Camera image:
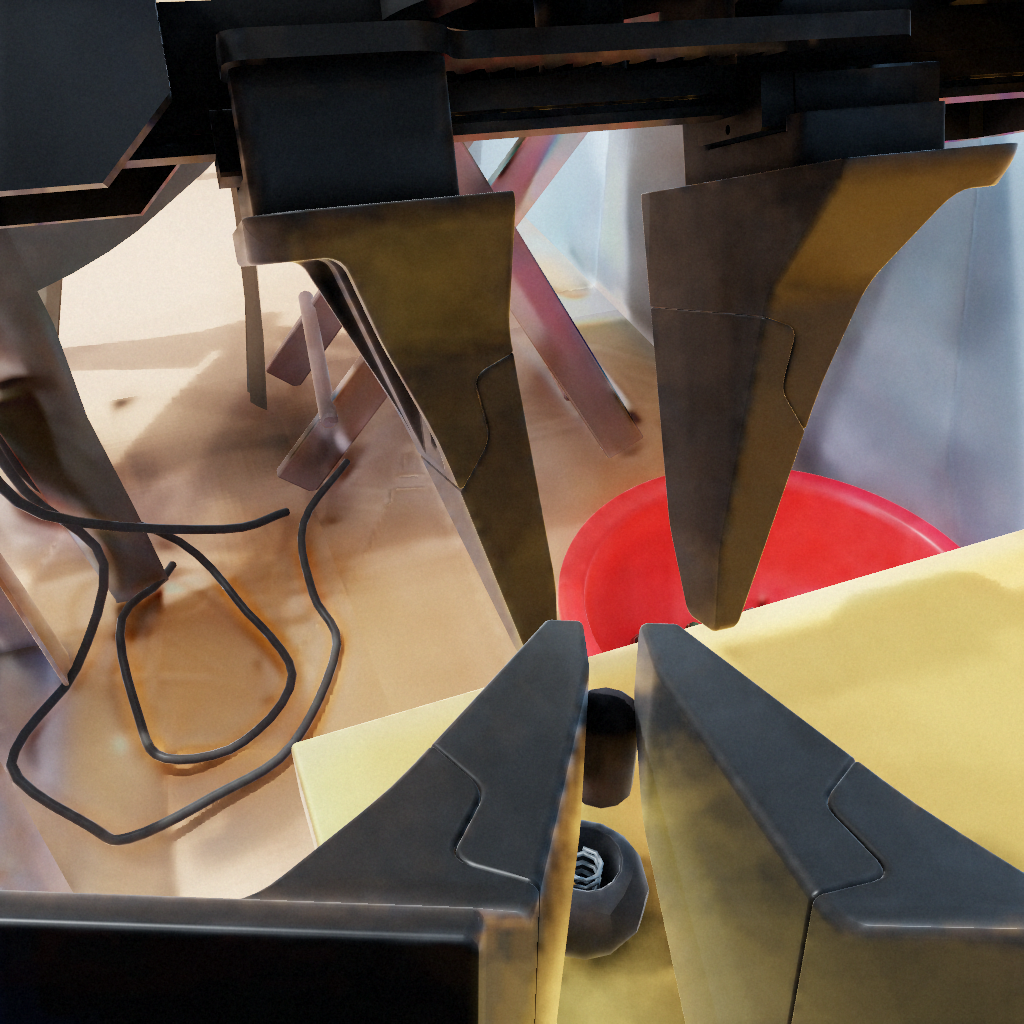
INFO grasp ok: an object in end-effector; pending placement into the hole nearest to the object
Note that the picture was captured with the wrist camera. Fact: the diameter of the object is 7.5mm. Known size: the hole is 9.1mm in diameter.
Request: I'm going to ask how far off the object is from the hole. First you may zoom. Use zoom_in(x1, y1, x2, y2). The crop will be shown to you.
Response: zoom_in(440, 640, 800, 1000)
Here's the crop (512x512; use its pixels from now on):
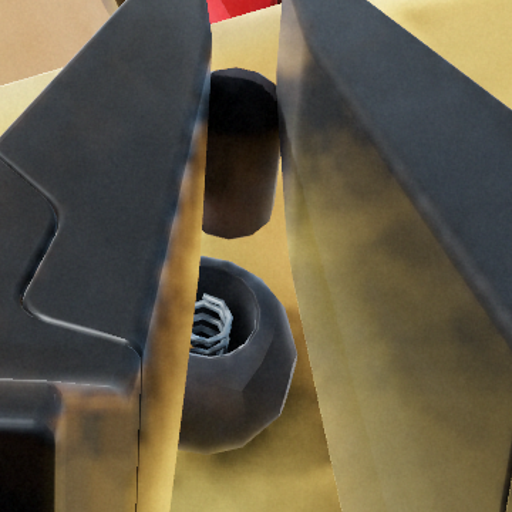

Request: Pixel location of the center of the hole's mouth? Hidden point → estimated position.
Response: [207, 309]

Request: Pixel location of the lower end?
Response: [227, 204]

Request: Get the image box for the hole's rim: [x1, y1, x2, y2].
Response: [159, 267, 255, 355]

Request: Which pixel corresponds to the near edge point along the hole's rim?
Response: [203, 354]

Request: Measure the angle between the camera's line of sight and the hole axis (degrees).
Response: 32

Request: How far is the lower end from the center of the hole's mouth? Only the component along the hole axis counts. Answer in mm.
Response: 20 mm

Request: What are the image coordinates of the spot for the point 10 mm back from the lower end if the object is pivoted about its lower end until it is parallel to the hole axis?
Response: [235, 127]

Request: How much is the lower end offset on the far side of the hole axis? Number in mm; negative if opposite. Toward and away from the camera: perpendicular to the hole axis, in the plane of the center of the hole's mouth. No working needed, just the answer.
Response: -2

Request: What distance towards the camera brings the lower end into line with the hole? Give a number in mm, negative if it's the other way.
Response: -2

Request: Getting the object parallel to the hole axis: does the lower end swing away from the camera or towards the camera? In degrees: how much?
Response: 4° away
